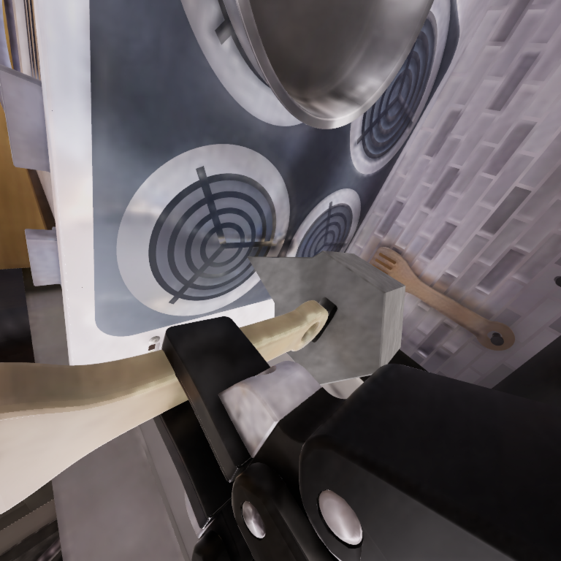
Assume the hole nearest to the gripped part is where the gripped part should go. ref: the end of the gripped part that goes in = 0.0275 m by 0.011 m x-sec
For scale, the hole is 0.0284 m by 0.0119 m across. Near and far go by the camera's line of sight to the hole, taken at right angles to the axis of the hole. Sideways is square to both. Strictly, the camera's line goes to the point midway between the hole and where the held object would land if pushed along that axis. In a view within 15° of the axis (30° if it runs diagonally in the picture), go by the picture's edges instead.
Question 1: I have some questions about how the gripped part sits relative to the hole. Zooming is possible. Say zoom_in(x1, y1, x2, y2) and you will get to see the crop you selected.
zoom_in(250, 260, 380, 390)
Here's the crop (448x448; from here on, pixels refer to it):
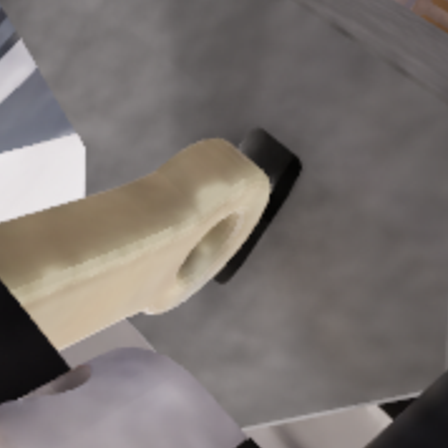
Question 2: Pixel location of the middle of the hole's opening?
(239, 207)
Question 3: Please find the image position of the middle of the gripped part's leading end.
(233, 208)
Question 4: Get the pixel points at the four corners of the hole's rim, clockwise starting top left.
(253, 121), (308, 165), (225, 290), (178, 245)
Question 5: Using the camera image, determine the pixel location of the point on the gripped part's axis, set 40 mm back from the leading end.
(68, 266)
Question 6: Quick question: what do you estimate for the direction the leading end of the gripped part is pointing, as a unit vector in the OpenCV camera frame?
[0.65, -0.05, 0.76]
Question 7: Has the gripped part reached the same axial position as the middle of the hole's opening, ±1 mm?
no
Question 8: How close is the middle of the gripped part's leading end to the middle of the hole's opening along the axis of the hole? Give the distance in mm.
5 mm
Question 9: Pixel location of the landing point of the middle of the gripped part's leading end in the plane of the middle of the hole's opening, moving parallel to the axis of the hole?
(249, 202)
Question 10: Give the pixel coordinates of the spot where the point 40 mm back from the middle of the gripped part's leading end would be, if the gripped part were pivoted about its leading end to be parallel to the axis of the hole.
(72, 269)
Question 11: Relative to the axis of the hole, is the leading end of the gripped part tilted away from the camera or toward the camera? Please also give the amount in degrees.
toward, 0.8°
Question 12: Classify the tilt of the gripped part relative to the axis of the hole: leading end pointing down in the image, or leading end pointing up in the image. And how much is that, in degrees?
down, 0.8°
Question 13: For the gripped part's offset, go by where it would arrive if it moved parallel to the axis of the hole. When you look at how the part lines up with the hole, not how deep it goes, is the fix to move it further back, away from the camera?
Yes
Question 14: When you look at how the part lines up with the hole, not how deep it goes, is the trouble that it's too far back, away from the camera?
No
